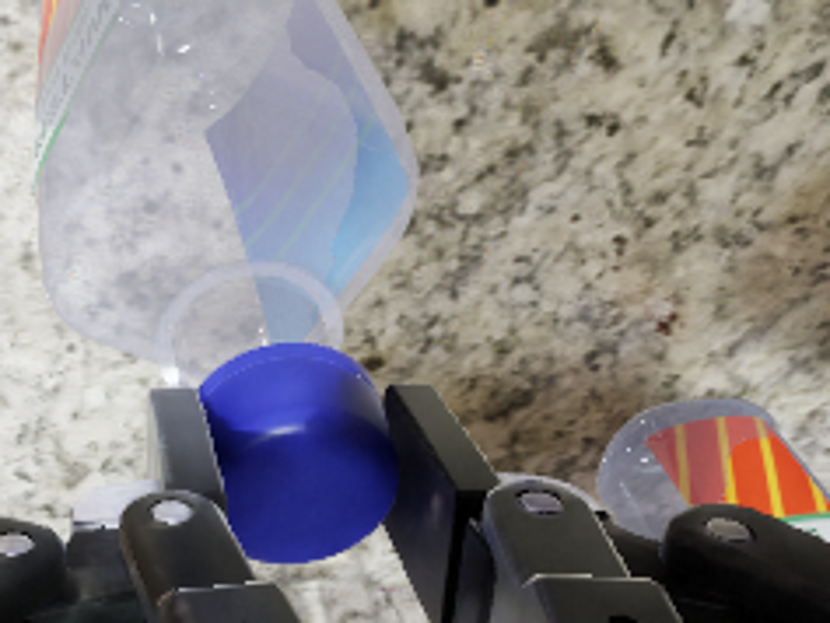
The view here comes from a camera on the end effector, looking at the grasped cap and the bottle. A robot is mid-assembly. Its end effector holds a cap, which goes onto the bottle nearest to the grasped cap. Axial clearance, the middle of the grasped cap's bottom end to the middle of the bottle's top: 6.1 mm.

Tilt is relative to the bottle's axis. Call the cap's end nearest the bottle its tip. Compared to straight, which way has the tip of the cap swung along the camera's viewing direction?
Away from the camera
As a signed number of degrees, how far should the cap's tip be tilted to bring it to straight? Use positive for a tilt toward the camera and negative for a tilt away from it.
+5°
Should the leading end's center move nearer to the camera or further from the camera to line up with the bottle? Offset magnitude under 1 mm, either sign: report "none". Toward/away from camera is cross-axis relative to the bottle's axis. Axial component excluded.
none
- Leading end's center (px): x=281, y=421
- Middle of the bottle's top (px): x=262, y=398
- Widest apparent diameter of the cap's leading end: 198 px
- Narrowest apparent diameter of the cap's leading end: 150 px
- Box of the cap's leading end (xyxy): [184, 340, 380, 493]
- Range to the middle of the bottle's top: 18.1 cm
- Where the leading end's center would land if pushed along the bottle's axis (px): x=275, y=394
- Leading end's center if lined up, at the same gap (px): x=269, y=424
